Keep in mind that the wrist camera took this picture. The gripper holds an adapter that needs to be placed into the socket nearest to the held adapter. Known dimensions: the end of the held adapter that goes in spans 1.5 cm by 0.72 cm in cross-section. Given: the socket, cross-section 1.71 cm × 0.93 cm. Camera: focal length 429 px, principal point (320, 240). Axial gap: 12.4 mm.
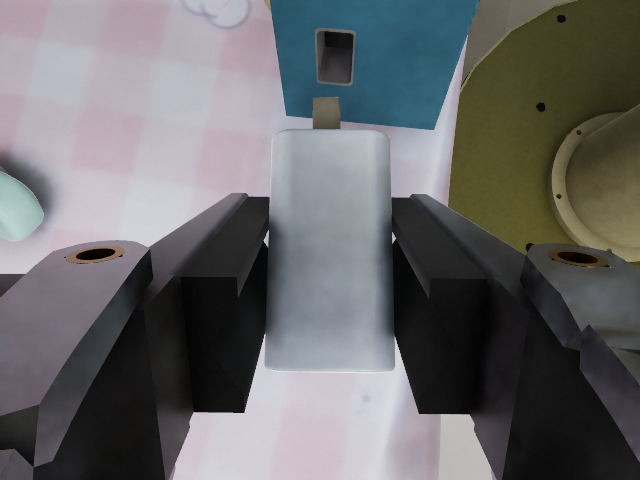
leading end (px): (327, 109)
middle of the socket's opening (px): (334, 59)
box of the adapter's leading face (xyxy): [312, 95, 340, 122]
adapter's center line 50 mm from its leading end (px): (325, 299)
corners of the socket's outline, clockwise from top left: (316, 30), (353, 33), (350, 84), (318, 81)
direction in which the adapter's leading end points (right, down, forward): [0.01, -0.98, 0.18]
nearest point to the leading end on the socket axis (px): (328, 95)
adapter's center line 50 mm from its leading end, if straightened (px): (297, 289)
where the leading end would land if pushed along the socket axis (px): (333, 74)
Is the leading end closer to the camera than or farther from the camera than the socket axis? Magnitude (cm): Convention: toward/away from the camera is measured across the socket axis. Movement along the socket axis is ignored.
farther, 0.6 cm
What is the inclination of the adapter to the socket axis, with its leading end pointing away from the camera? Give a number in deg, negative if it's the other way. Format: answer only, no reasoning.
-12.0
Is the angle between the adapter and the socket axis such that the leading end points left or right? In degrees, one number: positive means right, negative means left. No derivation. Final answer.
-8.2
